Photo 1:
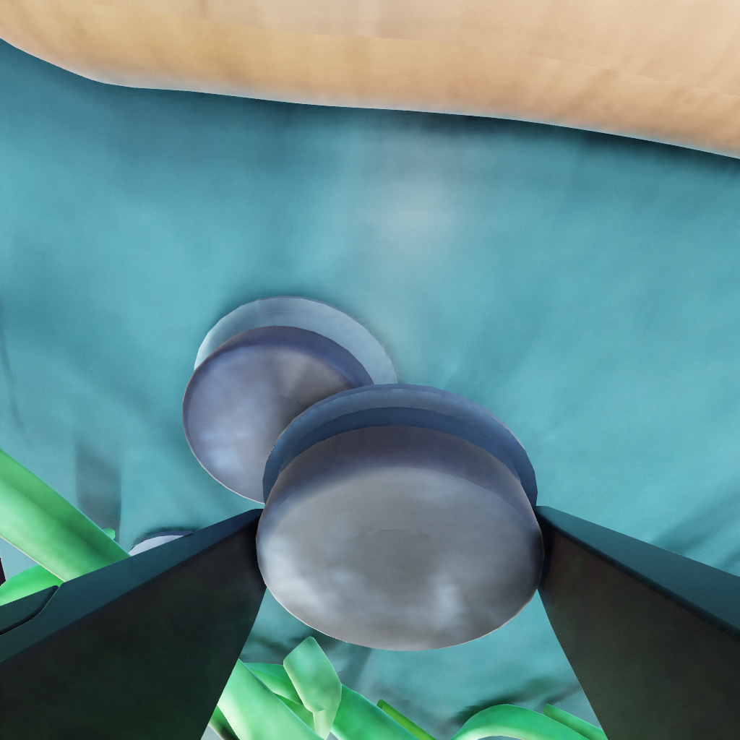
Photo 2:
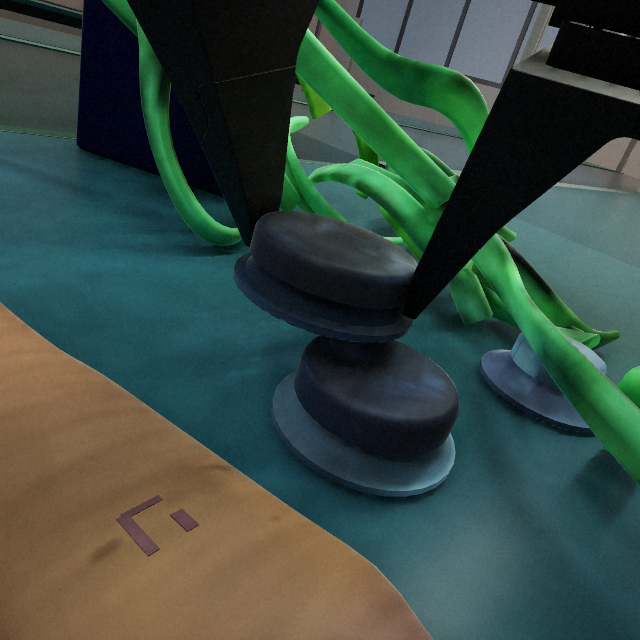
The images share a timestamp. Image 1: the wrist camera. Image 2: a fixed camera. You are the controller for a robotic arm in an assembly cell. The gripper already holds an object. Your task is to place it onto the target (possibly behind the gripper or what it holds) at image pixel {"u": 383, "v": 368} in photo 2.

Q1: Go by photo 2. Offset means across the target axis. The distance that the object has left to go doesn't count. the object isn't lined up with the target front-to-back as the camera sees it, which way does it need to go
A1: forward, toward the camera
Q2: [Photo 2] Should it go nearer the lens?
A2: Yes
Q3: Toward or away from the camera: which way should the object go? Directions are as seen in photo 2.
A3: Toward the camera
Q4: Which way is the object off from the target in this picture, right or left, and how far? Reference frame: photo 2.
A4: Left, 24 mm
